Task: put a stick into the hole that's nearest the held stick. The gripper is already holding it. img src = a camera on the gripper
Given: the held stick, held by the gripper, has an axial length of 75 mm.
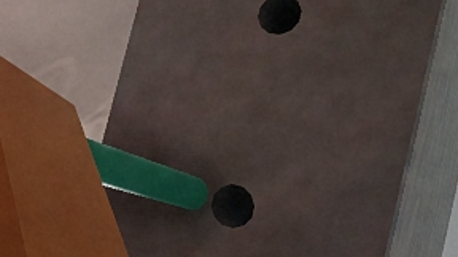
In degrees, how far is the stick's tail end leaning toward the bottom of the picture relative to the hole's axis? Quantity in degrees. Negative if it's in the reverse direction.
-2
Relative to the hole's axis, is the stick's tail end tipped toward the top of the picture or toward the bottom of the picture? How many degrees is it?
2 degrees up
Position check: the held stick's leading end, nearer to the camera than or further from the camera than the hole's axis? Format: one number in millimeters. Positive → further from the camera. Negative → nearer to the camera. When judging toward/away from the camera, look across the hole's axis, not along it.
5.9
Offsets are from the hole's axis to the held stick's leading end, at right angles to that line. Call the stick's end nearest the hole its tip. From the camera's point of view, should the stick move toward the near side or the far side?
Toward the near side.
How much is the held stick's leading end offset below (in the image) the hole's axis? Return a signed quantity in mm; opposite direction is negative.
-0.4
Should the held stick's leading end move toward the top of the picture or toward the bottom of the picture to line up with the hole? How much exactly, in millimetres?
0.4 mm down
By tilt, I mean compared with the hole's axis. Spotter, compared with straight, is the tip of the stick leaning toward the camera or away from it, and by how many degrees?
Toward the camera, 5°
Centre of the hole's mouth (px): [232, 206]
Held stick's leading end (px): [193, 193]
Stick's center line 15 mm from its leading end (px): [142, 177]
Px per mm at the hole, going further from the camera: 6.8
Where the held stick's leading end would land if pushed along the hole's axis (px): [195, 194]
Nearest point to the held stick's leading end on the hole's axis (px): [231, 205]
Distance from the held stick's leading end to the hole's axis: 6.0 mm
